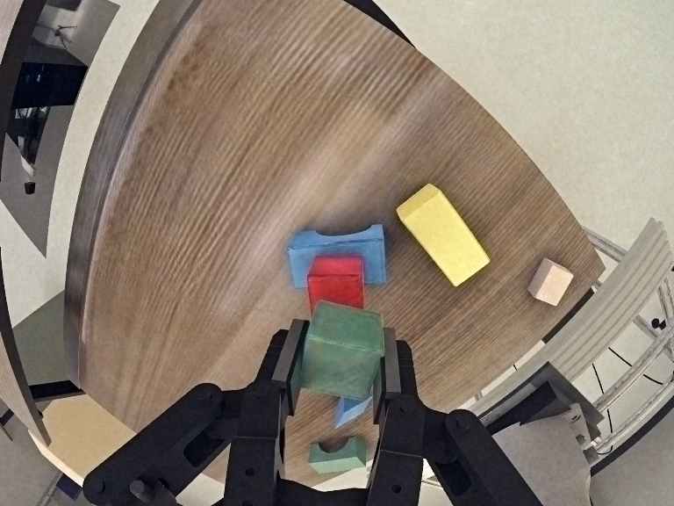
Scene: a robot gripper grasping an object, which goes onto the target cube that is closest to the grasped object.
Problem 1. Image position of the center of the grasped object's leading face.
(343, 331)
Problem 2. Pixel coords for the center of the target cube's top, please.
(335, 300)
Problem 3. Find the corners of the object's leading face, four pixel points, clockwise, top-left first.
(317, 297), (384, 313), (366, 360), (307, 346)
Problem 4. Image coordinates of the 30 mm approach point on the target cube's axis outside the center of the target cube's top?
(330, 335)
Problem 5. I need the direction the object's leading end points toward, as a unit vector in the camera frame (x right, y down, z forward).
[0.09, -0.35, 0.93]
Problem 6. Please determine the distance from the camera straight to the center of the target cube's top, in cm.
16.1 cm
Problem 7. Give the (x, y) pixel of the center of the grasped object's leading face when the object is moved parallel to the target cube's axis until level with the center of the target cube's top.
(346, 305)
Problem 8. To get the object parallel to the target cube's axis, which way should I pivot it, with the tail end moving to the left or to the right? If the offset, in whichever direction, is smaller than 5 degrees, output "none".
none
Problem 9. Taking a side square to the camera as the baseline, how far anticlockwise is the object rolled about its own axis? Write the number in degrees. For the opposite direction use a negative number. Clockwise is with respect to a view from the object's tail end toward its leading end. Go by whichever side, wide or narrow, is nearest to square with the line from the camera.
-7
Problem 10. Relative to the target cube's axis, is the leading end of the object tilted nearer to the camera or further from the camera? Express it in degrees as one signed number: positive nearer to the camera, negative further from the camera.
-1
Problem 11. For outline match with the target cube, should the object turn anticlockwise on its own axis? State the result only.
yes
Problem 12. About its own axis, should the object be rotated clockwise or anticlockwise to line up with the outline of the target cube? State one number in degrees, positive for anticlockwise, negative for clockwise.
+15
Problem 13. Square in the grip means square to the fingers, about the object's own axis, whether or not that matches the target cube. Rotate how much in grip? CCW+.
+9°
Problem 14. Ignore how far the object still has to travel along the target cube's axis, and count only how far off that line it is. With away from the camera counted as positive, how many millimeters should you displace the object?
-2 mm
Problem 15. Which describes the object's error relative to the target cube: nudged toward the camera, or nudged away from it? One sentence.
It's nudged away from the camera.
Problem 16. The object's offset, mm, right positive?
6 mm
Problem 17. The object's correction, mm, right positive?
-6 mm
